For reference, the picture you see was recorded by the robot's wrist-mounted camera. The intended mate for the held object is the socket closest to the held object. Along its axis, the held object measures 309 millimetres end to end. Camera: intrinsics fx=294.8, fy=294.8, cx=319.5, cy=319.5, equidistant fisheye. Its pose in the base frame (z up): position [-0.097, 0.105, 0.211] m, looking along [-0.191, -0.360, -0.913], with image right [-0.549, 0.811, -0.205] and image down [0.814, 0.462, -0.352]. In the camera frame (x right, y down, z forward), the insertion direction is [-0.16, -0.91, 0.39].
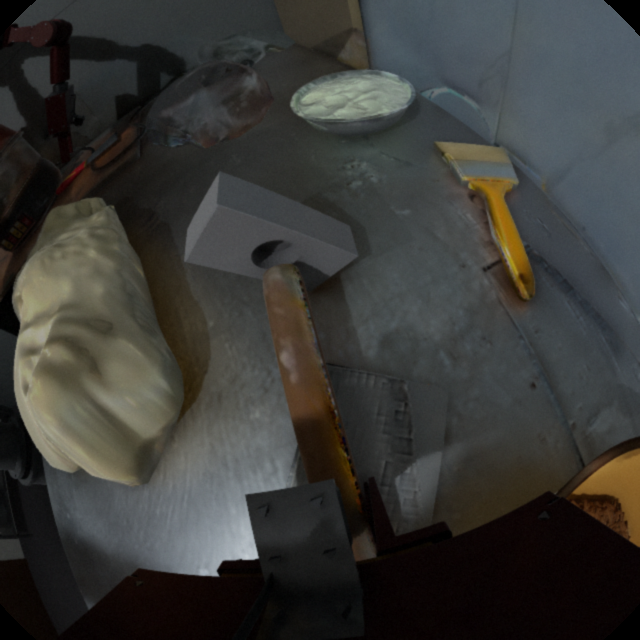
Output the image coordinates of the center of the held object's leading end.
(280, 271)
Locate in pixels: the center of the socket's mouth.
(275, 255)
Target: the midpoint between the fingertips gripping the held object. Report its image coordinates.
(343, 500)
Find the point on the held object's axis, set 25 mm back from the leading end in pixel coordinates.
(288, 304)
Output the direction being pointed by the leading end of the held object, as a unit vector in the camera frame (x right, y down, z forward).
[-0.26, -0.90, 0.34]
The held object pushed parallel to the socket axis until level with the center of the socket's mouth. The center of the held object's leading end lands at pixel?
(279, 263)
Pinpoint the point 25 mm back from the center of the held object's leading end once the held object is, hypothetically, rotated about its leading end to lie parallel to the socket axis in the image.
(284, 304)
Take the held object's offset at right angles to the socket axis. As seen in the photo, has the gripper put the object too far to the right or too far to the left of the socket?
It has put it too far to the right.
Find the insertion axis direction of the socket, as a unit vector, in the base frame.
[-0.72, -0.69, 0.00]
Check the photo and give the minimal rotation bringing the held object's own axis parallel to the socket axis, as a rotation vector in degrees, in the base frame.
[2, -3, -5]
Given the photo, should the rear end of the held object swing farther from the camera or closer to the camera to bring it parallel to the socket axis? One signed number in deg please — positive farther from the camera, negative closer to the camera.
-2
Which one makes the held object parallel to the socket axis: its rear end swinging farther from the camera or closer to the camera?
Closer
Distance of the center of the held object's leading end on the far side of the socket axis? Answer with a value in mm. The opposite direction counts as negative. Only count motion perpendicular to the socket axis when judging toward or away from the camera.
+9.3
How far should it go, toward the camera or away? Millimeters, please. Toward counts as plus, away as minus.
+9.3 mm
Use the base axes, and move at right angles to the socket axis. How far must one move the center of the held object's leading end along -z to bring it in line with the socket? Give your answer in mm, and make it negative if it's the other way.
-9.5
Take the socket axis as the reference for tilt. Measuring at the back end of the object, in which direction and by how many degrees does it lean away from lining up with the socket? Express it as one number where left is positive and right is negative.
-6°
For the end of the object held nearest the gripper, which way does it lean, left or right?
right
